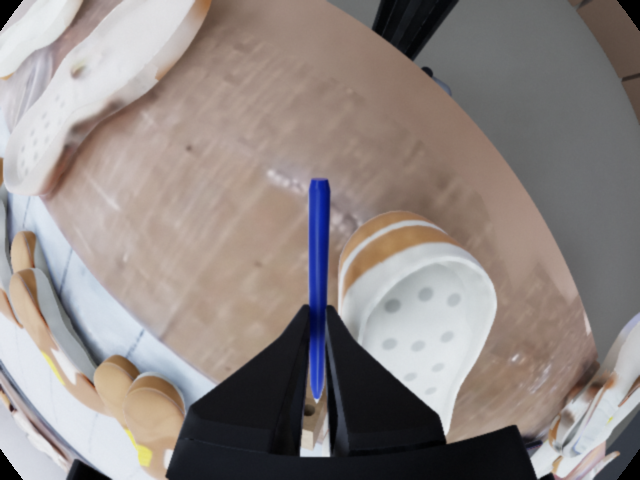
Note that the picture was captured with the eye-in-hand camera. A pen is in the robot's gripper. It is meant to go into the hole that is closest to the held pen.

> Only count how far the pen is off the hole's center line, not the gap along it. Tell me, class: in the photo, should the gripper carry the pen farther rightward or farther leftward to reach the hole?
It should carry it farther leftward.

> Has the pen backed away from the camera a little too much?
No

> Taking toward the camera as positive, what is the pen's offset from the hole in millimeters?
4 mm
